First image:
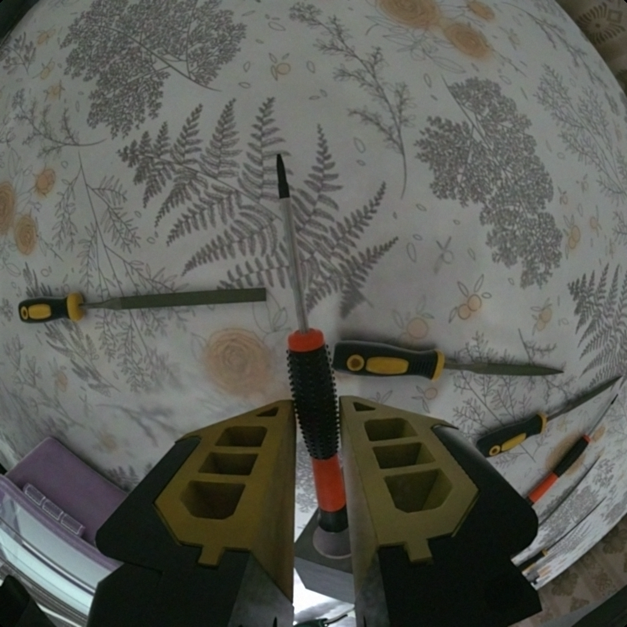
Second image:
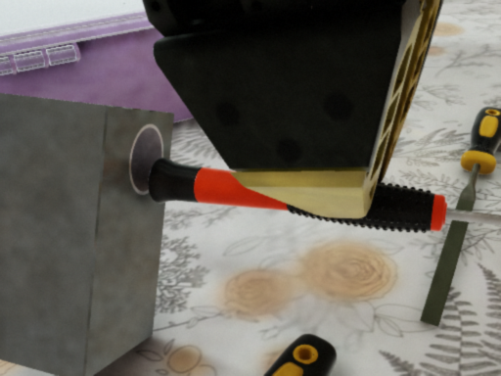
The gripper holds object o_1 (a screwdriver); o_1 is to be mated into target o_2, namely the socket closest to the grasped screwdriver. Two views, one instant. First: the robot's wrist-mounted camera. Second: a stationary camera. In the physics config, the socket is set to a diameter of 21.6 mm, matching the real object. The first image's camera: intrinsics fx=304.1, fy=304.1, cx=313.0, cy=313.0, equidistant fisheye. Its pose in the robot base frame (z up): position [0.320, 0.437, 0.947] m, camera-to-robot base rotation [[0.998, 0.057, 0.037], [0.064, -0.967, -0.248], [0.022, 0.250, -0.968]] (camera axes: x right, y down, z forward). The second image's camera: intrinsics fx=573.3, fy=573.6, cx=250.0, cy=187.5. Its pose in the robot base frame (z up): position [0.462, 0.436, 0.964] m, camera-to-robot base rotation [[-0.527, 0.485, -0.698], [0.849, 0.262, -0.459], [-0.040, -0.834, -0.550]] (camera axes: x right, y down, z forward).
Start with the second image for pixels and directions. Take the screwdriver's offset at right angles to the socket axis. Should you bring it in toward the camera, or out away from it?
In toward the camera

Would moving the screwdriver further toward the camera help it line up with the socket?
Yes

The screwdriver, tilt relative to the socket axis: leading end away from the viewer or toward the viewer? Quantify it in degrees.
away, 4 degrees

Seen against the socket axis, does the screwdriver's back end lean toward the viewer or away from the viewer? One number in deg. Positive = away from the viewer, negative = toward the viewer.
-4

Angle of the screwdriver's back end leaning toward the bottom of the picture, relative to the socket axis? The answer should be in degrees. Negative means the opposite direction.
-2

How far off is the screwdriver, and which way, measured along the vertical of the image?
6.3 mm toward the bottom
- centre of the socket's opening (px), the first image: [339, 536]
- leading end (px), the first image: [335, 520]
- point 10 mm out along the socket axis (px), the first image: [337, 525]
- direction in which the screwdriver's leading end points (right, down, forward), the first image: [0.13, 0.94, 0.31]
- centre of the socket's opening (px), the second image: [147, 159]
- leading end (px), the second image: [157, 179]
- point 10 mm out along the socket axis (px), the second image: [174, 163]
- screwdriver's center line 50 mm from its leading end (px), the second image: [296, 196]
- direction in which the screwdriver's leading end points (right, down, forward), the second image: [-0.93, -0.11, 0.35]
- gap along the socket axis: 0.21 cm
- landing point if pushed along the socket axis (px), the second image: [152, 178]
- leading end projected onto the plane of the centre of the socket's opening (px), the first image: [335, 523]

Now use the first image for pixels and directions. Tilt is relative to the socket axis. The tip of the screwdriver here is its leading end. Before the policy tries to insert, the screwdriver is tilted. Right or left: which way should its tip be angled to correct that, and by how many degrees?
Right, 2 degrees

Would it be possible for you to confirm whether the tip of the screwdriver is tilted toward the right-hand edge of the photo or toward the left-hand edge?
It is tilted toward the left-hand edge.

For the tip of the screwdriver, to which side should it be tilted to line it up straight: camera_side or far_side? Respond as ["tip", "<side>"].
["tip", "camera_side"]
